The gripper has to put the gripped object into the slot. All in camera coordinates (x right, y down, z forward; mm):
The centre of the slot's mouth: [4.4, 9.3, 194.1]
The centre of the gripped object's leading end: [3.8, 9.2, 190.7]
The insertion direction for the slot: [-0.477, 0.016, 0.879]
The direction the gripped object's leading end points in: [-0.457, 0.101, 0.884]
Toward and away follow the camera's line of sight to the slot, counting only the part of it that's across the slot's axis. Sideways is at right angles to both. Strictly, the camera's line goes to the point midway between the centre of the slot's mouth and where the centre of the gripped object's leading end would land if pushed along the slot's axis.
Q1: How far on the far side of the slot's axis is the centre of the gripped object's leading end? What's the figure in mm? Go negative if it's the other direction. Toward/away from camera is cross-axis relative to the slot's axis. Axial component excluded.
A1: -2.2

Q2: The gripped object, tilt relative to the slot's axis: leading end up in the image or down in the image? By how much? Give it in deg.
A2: down, 5 deg

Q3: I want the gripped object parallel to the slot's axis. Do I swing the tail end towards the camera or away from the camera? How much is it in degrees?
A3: away, 1 deg
